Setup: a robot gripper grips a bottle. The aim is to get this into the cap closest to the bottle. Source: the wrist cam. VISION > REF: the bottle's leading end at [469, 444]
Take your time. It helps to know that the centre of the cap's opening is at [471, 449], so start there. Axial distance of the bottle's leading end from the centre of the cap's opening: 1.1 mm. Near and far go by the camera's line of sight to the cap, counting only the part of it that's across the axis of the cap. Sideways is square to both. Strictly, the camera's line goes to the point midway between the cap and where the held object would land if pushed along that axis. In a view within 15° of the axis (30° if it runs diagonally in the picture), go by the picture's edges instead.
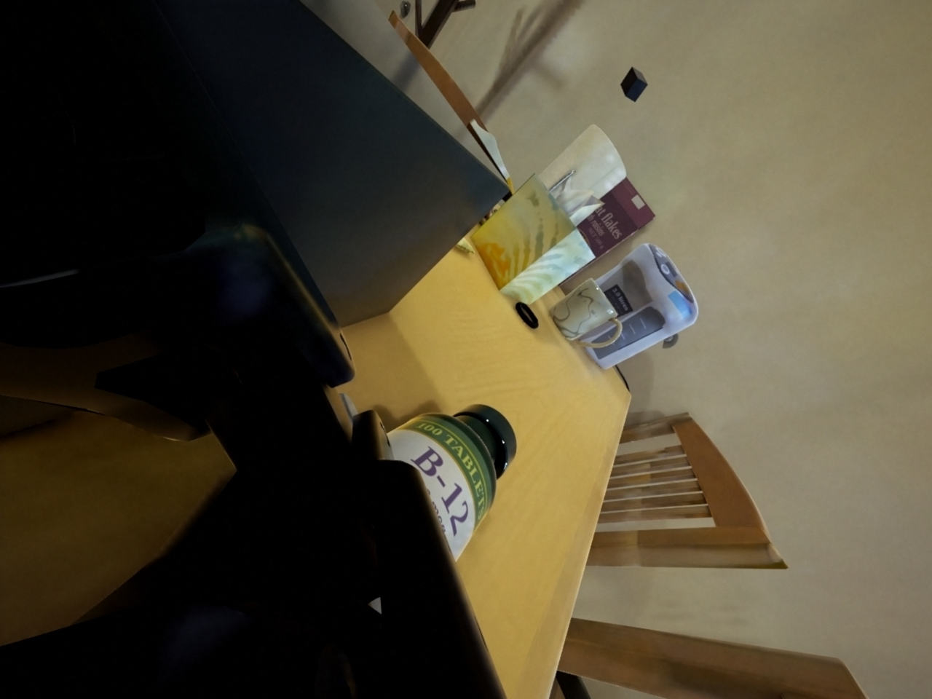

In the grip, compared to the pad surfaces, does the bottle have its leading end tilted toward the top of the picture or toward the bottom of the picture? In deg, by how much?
1 degree down
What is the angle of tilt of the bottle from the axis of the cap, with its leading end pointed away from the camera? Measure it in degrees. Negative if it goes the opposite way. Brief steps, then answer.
Leading end at [469, 444]
30 mm back along its center line: [435, 475]
If it were straight, that would be at [434, 475]
The difference has a component of 0.6 px nearer to the camera
At about 1.71 px/mm, that's 0.6 / 1.71 = 0.4 mm
Its tail end leans asin(0.4 / 30) = 1° that way, so its leading end points further from the camera
Answer: 1
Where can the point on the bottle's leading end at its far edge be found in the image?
[452, 459]
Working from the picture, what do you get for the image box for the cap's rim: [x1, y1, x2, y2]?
[446, 420, 498, 477]
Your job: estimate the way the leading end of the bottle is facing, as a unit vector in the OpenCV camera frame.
[0.48, -0.13, 0.87]
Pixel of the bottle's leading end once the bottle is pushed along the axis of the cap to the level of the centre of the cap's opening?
[470, 443]
